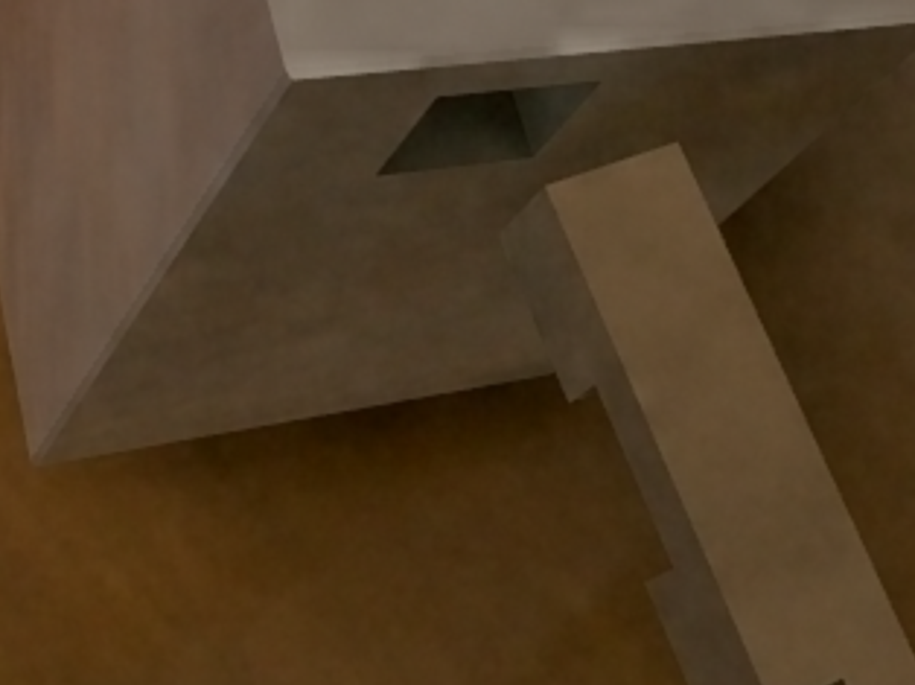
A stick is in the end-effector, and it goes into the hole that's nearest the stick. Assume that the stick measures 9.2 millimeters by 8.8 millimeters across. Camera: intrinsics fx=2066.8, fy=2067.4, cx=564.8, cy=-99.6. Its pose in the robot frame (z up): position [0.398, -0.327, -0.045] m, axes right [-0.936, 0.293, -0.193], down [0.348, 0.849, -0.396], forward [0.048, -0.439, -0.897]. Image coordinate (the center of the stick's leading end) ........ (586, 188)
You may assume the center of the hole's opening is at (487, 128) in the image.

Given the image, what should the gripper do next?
Tilt the stick's tail end 6 degrees to the left and 7 degrees toward the viewer, pivoting on its leading end. Turn it 6 degrees clockwise, as seen from its tail end. Move the stick 5 mm to the left and 1 mm toward the viewer. Then push it straight in.
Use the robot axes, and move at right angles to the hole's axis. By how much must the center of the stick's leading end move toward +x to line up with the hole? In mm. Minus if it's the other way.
4
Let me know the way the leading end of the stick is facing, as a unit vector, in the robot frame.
[0.09, -0.99, 0.14]
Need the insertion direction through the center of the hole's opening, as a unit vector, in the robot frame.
[0.00, -1.00, 0.00]
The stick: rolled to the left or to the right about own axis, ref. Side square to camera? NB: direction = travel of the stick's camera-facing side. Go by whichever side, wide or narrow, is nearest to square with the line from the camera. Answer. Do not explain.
right
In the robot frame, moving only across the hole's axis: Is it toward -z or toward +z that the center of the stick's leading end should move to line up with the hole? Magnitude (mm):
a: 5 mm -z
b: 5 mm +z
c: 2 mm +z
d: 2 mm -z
c
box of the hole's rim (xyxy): [374, 80, 603, 176]
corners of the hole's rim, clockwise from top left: (437, 96), (603, 80), (533, 157), (374, 176)
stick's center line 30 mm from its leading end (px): (802, 677)
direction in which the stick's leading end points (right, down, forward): [-0.40, -0.86, 0.31]
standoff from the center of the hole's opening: 5 mm
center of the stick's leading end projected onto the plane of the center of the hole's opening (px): (561, 111)
